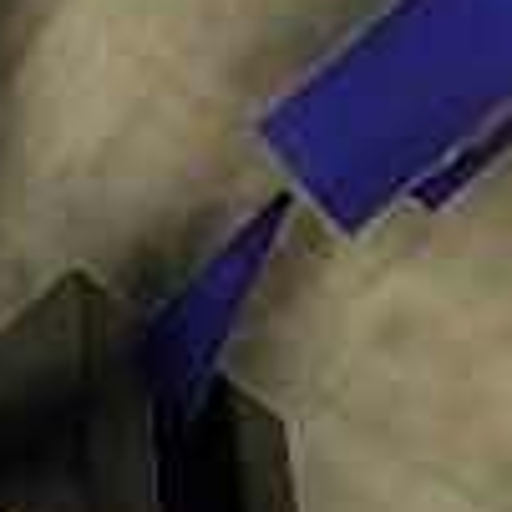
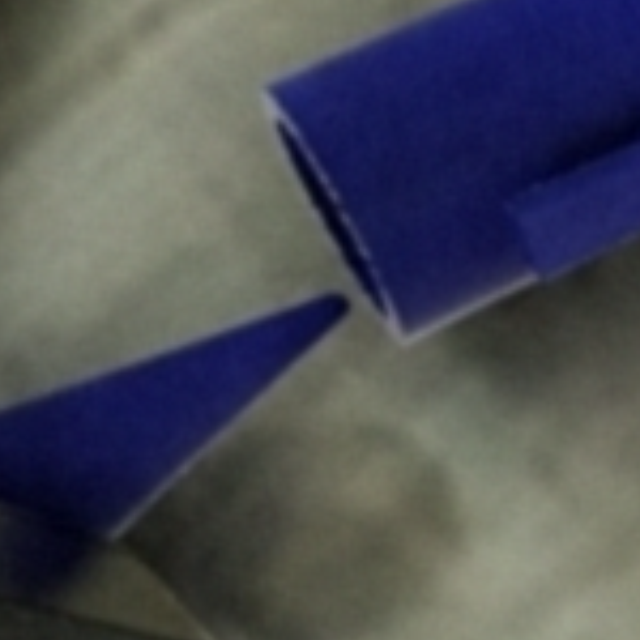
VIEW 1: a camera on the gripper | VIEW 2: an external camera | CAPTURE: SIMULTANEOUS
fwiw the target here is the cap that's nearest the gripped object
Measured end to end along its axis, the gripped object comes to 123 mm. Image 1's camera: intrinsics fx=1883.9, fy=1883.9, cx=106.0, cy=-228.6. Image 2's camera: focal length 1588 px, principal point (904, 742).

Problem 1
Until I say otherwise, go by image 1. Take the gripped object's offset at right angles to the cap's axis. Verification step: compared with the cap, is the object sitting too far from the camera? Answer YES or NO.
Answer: YES
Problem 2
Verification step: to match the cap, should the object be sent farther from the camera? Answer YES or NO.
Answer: NO
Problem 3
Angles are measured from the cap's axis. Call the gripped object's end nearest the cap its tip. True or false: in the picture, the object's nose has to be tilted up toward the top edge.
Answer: False
